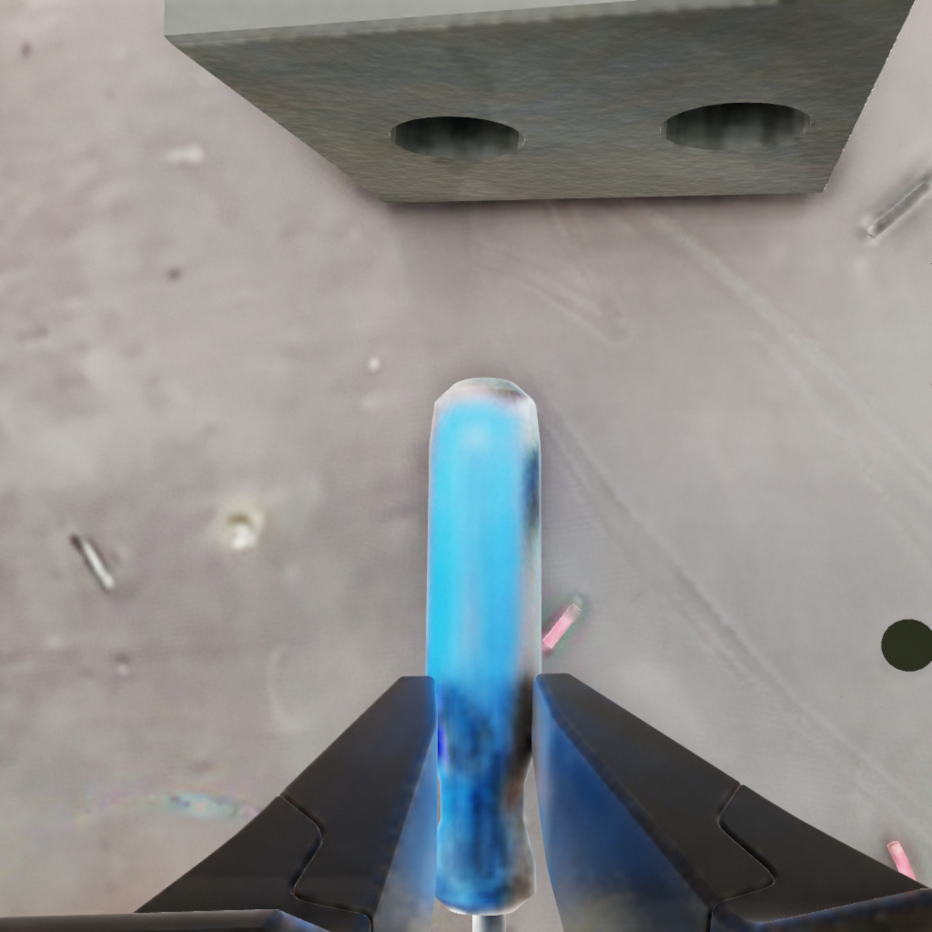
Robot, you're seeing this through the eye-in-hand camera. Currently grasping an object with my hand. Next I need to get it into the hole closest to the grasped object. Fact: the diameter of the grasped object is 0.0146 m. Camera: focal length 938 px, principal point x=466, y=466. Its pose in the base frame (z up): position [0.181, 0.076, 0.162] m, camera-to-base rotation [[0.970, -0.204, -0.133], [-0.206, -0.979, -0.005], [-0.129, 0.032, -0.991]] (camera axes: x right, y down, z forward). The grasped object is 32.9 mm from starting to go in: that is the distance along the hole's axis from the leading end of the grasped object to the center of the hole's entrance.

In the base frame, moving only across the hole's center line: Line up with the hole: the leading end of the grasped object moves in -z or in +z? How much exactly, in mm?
1 mm -z

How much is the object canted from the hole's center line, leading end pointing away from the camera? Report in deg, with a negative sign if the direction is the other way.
17

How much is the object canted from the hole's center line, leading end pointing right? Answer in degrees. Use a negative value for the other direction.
-1

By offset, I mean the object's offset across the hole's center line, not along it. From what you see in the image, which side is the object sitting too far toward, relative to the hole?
The right

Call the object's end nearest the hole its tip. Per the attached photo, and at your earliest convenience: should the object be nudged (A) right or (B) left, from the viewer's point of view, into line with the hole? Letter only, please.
B

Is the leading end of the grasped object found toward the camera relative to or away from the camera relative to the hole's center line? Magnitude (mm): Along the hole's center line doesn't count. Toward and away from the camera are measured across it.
2 mm toward

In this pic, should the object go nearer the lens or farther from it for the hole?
Farther

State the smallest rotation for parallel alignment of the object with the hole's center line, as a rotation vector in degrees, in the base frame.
[16, -4, -4]

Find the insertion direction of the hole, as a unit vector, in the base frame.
[0.24, 0.97, 0.00]

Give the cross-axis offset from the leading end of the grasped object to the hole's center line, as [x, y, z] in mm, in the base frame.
[-5.1, 1.3, -1.1]

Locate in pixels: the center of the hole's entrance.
x=456, y=139

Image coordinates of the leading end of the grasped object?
x=485, y=384

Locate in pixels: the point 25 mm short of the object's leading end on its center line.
x=484, y=570

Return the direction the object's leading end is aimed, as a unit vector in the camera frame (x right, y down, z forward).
[0.01, -0.97, 0.26]

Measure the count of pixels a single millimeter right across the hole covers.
7.4

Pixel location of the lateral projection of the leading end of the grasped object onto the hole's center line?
x=447, y=384

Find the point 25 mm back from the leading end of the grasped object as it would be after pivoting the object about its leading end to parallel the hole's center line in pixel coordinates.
x=477, y=569

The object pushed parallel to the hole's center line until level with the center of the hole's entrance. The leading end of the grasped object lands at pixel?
x=494, y=136
